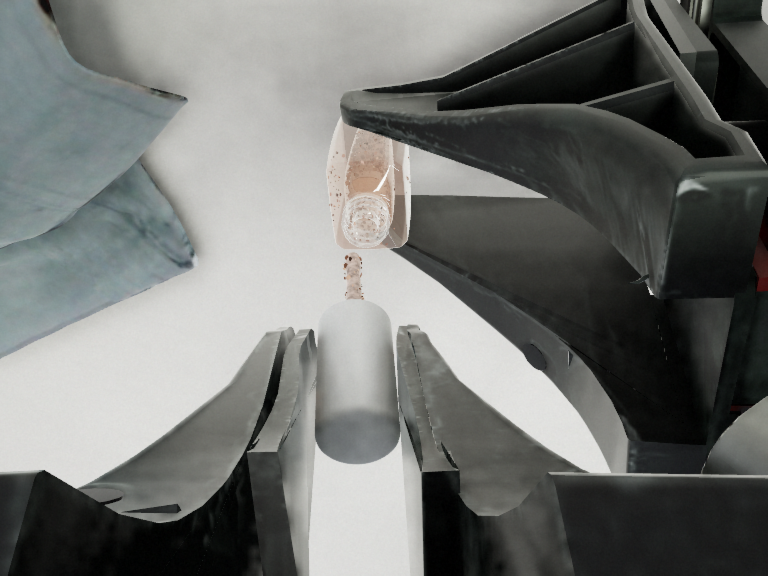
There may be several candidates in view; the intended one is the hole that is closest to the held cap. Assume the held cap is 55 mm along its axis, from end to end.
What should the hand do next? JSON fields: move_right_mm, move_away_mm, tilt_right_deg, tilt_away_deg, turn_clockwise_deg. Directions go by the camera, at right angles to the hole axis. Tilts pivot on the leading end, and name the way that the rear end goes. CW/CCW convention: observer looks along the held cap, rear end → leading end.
{"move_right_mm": 1.6, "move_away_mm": 0.3, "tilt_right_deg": -7, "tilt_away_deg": -2, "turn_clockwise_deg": 0}
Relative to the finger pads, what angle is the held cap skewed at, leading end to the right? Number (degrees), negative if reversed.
-1
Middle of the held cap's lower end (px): [352, 257]
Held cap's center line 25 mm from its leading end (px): [354, 328]
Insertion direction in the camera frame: [0.07, -0.56, 0.83]
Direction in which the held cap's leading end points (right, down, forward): [-0.05, -0.60, 0.80]
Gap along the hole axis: 13.8 mm
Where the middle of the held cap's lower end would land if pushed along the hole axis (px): [358, 227]
